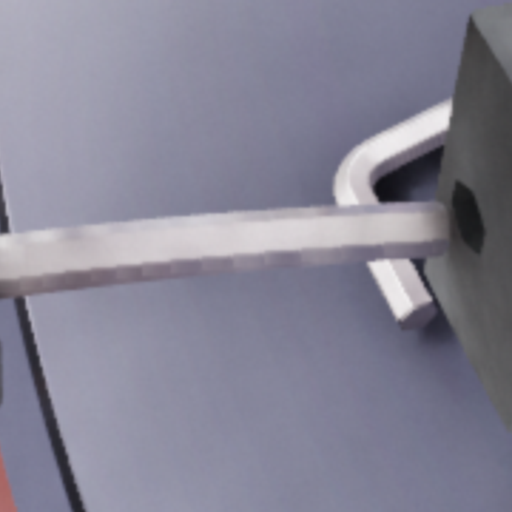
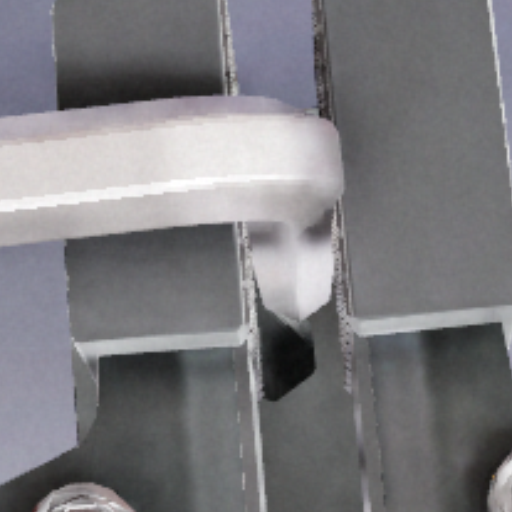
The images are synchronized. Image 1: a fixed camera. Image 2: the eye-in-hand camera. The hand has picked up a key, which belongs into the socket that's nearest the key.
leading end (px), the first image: (443, 228)
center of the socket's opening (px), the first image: (467, 217)
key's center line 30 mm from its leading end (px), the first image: (126, 252)
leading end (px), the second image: (294, 284)
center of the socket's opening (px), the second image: (269, 352)
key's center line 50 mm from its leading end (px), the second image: (289, 203)
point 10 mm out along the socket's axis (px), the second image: (237, 326)
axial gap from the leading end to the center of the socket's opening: 0.8 mm
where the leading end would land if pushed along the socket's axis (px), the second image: (297, 286)
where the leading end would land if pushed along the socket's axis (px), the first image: (451, 226)

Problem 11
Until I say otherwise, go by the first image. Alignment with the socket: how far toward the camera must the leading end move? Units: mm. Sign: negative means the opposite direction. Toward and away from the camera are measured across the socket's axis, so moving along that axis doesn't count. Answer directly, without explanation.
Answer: 5.1

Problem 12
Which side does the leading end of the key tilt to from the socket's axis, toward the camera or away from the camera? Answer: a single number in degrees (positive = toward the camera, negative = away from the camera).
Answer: -1

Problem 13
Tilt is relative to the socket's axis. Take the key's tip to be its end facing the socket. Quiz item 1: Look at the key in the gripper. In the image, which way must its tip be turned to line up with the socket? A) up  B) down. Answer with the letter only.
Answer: A

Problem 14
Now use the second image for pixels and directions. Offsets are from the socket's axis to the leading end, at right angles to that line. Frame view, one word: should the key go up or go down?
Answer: down
